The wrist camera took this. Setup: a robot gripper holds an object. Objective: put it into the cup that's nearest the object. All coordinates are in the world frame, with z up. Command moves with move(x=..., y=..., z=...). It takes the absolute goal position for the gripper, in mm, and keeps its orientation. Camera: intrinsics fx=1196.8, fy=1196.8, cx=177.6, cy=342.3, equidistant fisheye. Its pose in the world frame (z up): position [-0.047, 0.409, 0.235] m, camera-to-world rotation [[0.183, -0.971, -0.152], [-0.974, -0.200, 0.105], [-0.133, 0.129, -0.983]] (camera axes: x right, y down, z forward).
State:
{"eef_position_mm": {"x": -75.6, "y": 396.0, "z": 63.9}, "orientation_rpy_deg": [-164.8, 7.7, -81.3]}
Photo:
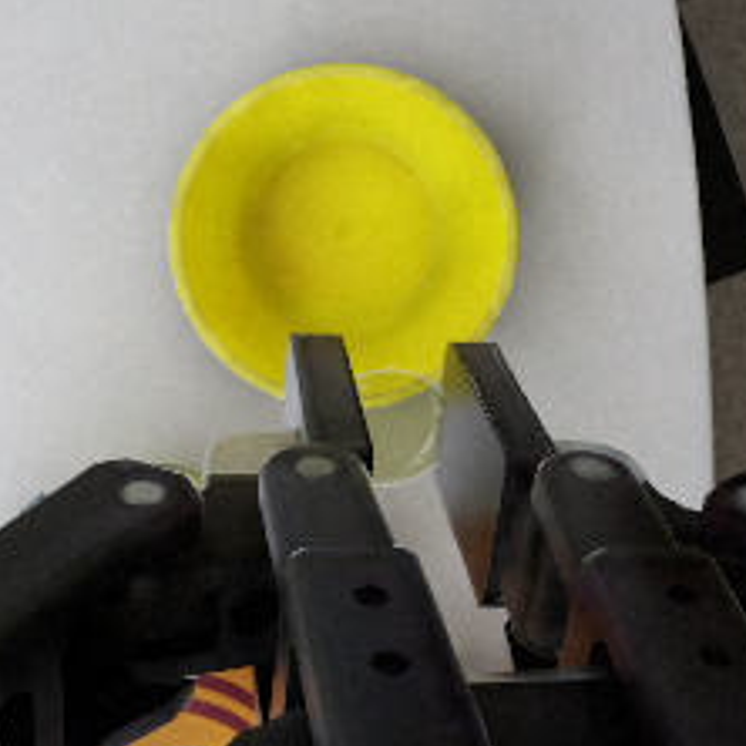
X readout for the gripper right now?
-75.6 mm
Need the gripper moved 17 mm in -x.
move(x=-92.6, y=396.0, z=63.9)
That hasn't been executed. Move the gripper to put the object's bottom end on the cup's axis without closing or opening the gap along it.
move(x=-51.9, y=406.6, z=63.9)
